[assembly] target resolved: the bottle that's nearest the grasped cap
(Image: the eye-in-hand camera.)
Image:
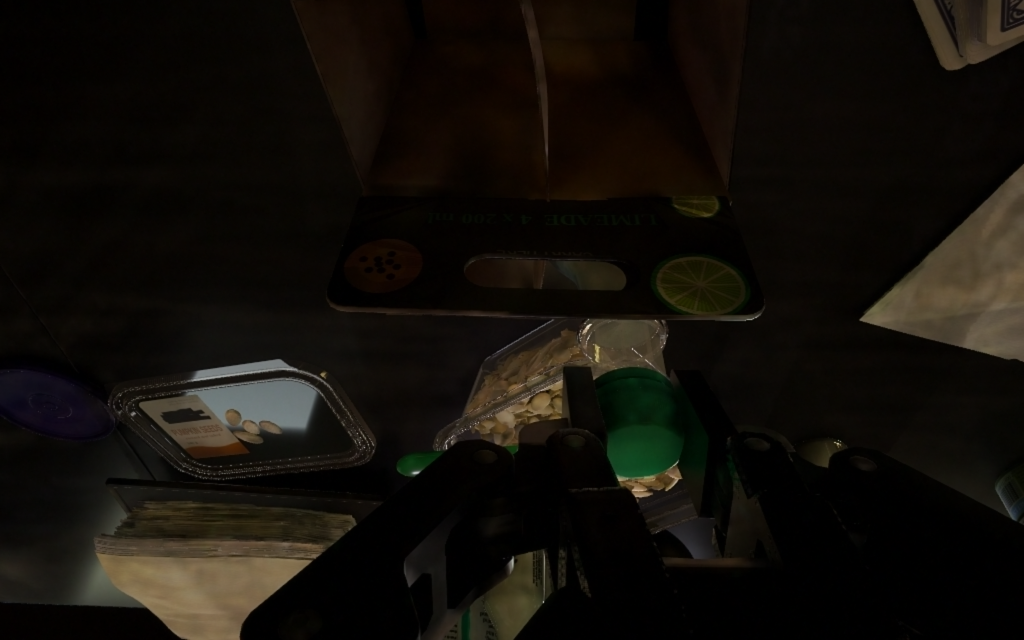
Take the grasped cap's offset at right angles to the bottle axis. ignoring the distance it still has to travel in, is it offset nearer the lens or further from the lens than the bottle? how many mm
further from the lens, 1.9 mm
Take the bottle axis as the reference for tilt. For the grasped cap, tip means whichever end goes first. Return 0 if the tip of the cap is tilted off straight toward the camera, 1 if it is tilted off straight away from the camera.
1
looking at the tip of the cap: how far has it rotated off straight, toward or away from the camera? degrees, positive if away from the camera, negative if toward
+3°
